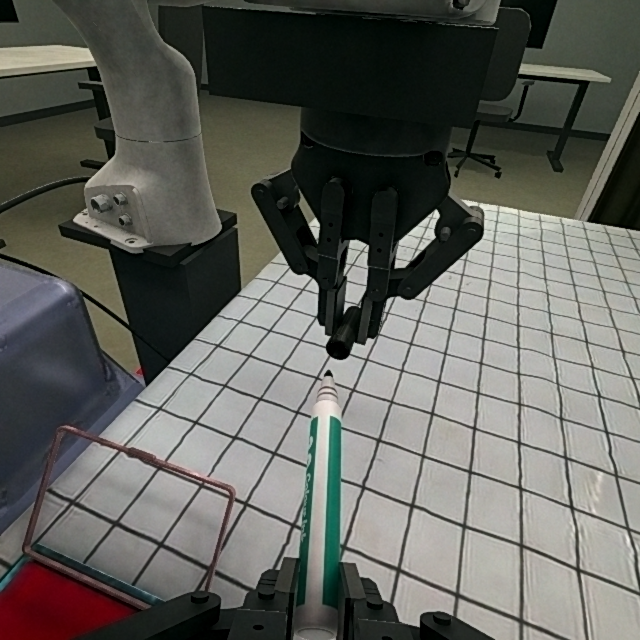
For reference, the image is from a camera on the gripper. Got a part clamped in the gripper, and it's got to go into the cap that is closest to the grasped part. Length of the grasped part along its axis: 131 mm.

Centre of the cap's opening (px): (337, 350)
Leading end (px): (328, 370)
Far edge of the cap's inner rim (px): (334, 357)
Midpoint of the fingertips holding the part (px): (317, 595)
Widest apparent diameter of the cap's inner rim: 20 px
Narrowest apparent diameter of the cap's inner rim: 15 px
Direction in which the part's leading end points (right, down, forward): [0.05, -0.61, 0.79]
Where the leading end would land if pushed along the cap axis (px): (337, 352)
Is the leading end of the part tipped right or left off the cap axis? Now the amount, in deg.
16 deg left
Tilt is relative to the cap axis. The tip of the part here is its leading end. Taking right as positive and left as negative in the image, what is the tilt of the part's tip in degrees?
-16°
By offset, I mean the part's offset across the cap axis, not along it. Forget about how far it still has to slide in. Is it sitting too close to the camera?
No
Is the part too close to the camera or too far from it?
Too far
